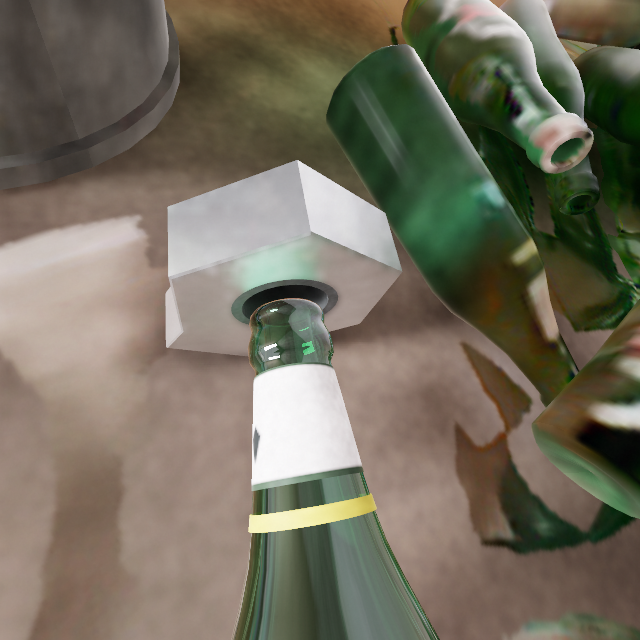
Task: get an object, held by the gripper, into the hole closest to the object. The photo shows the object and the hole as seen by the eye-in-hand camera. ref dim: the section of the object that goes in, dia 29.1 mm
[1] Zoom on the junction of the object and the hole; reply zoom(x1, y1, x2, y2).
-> zoom(110, 230, 500, 620)
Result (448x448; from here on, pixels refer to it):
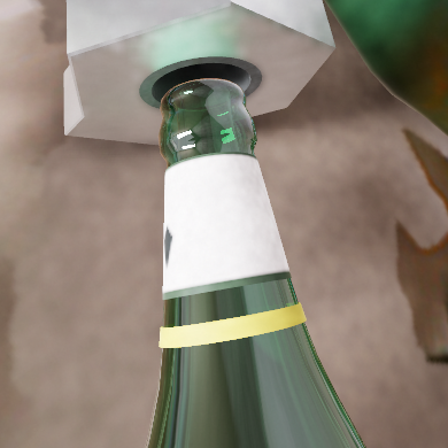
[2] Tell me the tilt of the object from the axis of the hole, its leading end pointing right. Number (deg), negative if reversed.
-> 1
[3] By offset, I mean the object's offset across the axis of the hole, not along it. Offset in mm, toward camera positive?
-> -2.8 mm
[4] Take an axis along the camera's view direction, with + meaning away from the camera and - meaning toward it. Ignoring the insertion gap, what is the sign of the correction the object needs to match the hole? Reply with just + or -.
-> -
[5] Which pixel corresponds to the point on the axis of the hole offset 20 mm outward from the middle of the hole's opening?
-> (210,149)
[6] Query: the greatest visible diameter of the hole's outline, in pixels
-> 100 px
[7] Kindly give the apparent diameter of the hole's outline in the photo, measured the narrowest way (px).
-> 43 px
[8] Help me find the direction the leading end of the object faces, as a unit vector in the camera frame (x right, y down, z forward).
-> [-0.16, -0.90, 0.40]
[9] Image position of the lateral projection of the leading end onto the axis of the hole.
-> (202,92)
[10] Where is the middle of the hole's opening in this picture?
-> (201,87)
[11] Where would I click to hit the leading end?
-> (202,96)
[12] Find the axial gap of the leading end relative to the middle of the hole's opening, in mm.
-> 1.8 mm
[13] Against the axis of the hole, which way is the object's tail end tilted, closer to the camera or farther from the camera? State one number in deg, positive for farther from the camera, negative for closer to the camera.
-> -1
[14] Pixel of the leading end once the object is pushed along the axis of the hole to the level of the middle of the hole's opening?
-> (201,91)
